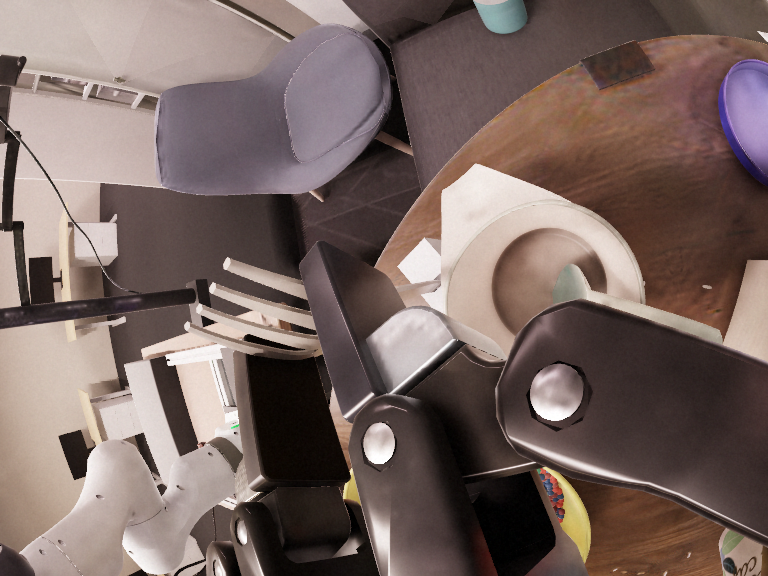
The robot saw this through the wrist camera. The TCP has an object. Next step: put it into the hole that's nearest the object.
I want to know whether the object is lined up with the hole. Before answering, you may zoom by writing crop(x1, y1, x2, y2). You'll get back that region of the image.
crop(390, 250, 490, 350)
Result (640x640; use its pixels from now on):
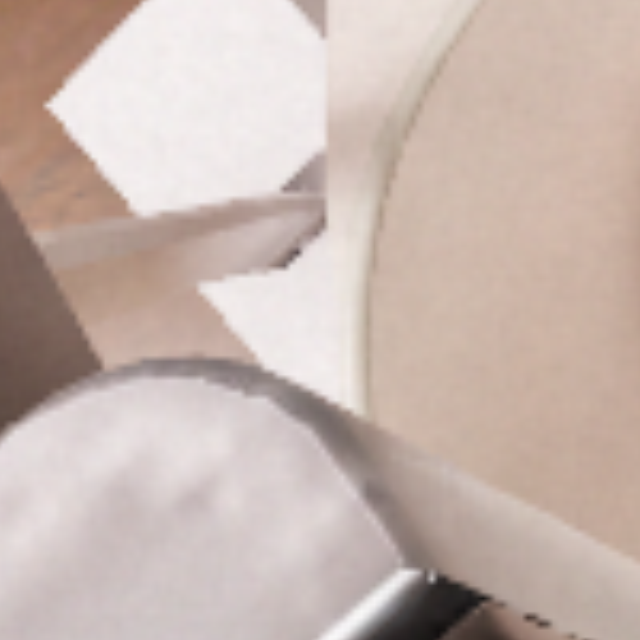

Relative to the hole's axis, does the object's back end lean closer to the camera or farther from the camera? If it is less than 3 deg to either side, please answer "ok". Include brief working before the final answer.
If it were straight, the object would be seen about 21° from end-on
It's seen about 13° from end-on
Its back end leans 21 - 13 = 8° closer to the camera, so its leading end points farther from the camera
=> Closer
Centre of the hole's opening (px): [300, 211]
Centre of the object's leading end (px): [291, 232]
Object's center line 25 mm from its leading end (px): [223, 252]
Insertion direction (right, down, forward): [0.49, -0.08, 0.87]
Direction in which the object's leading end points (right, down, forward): [0.37, -0.07, 0.93]
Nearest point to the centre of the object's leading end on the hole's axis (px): [289, 213]
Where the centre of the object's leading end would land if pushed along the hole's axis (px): [303, 230]
